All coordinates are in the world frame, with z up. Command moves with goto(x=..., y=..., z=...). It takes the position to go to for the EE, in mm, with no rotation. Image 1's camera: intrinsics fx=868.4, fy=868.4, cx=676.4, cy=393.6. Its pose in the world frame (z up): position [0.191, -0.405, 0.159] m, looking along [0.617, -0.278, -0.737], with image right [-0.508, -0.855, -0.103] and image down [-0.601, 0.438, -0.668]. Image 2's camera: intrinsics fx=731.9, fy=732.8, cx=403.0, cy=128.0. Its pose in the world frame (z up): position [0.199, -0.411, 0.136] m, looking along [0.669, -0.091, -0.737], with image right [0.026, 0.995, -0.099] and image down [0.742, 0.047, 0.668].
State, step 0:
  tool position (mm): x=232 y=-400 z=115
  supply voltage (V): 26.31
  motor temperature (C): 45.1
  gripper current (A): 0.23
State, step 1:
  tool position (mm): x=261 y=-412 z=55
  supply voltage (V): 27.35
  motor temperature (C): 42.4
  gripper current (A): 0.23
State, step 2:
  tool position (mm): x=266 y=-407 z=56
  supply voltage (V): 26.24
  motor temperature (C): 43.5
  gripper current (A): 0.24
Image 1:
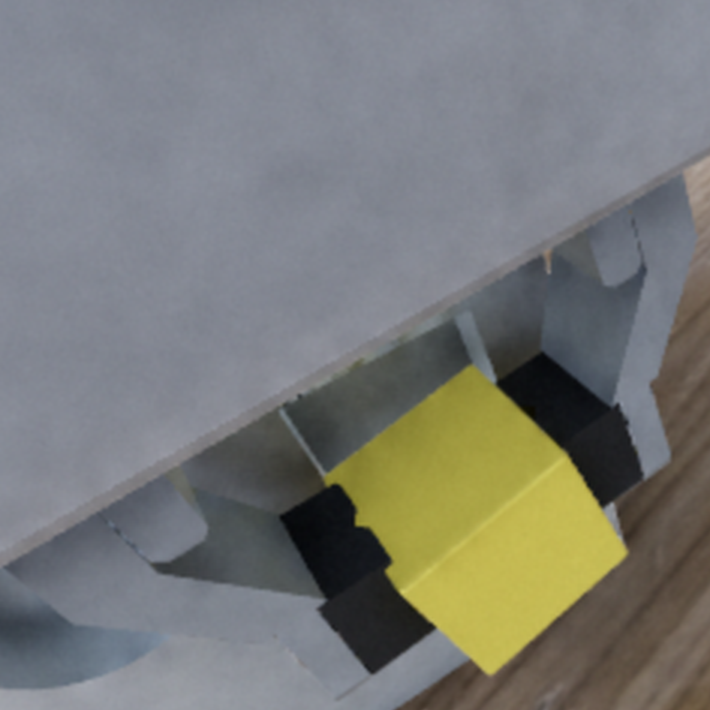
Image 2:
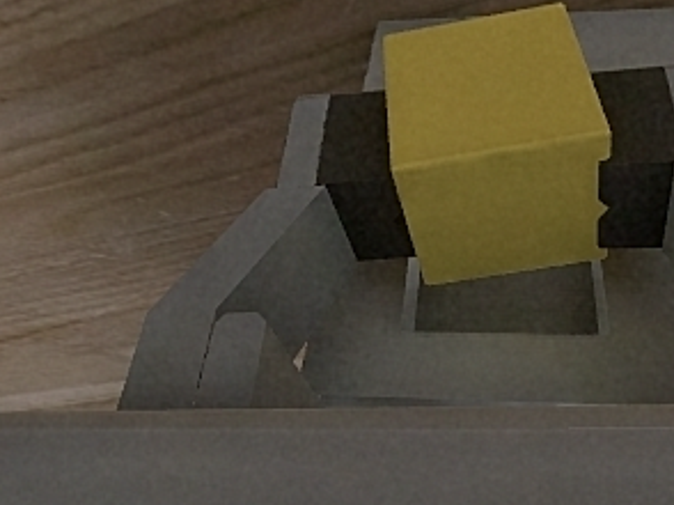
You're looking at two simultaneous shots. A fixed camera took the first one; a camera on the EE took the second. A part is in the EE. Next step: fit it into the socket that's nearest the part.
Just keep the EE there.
goto(x=266, y=-407, z=56)
